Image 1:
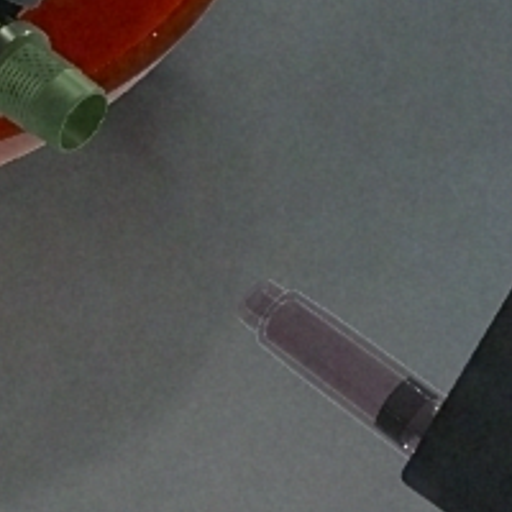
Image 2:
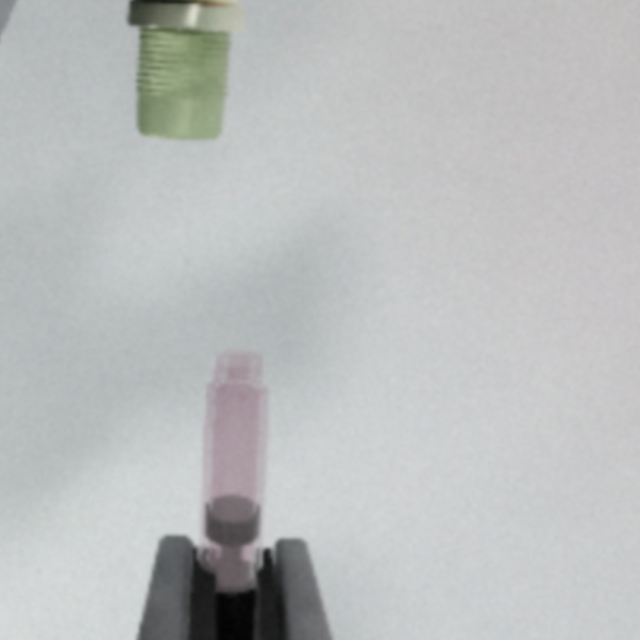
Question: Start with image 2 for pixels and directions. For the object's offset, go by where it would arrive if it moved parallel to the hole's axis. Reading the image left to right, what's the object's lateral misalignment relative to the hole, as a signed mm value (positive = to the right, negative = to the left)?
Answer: +7 mm

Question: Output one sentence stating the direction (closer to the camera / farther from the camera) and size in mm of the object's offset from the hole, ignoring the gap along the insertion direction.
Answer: The object is 6 mm farther from the camera.
